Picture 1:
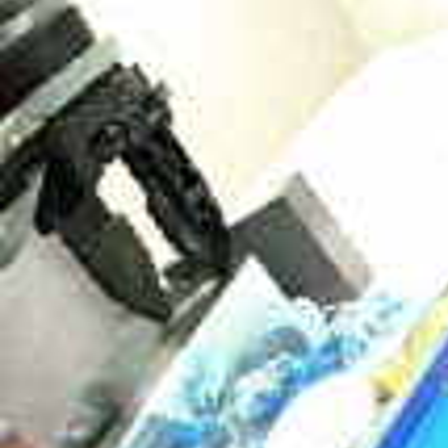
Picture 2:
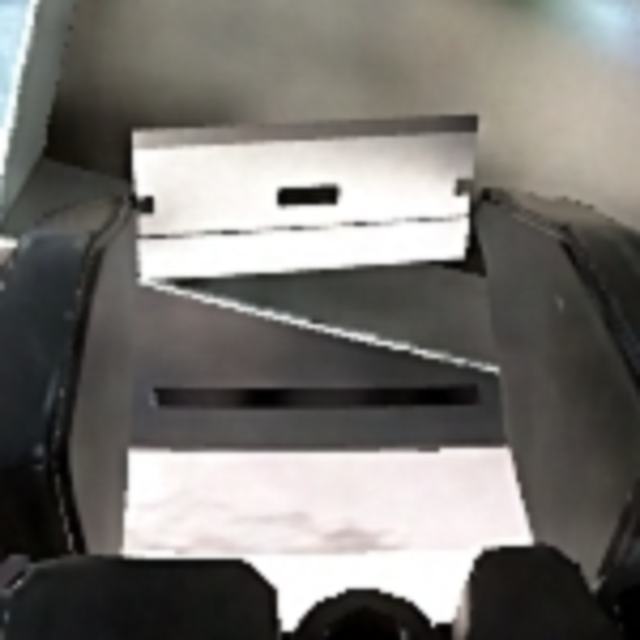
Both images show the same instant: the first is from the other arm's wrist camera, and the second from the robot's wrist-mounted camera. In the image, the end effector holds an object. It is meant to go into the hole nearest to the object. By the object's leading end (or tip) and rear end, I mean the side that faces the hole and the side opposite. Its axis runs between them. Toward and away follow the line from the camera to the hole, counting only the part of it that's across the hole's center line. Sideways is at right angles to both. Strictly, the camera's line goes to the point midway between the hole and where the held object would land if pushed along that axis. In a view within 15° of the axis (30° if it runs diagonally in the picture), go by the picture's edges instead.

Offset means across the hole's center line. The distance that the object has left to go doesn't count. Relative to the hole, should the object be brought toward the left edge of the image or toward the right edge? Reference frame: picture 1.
It should be brought toward the left edge.

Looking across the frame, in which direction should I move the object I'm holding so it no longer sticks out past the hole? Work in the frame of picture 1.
To the left.

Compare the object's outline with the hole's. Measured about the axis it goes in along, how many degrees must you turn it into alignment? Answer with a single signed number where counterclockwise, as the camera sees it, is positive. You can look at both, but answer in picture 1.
-7 degrees

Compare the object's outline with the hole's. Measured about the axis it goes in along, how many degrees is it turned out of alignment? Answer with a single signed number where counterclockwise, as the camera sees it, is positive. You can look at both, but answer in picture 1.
+7 degrees

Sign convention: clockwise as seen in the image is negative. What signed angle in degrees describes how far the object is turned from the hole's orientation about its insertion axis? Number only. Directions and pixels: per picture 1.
7

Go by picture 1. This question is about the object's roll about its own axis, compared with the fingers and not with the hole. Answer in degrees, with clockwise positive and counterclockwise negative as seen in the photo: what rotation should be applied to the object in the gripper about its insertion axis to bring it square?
+6°

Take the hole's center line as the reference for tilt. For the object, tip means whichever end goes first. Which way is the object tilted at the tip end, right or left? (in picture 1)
Right

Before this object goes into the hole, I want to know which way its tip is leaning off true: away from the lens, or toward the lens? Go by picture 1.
Away from the lens

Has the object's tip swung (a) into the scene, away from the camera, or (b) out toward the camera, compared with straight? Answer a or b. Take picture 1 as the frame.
a
